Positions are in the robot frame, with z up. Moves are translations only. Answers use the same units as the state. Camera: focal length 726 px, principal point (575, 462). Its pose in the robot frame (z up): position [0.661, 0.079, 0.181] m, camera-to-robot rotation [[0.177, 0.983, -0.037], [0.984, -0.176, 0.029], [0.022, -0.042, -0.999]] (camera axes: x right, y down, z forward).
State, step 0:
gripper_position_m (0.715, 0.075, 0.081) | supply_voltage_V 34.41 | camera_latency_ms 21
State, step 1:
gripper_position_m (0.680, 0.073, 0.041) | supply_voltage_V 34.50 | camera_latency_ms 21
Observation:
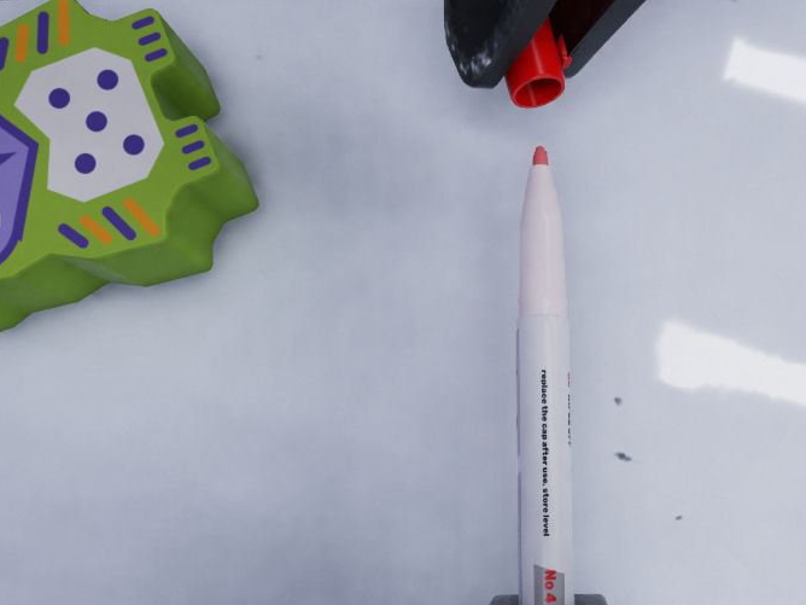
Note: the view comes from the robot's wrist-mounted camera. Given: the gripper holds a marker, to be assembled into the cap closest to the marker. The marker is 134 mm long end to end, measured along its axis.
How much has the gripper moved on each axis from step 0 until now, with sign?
(-0.035, -0.002, -0.040)
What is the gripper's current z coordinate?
0.041 m
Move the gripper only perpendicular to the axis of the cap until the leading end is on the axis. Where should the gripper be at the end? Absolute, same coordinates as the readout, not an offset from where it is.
(0.680, 0.075, 0.044)
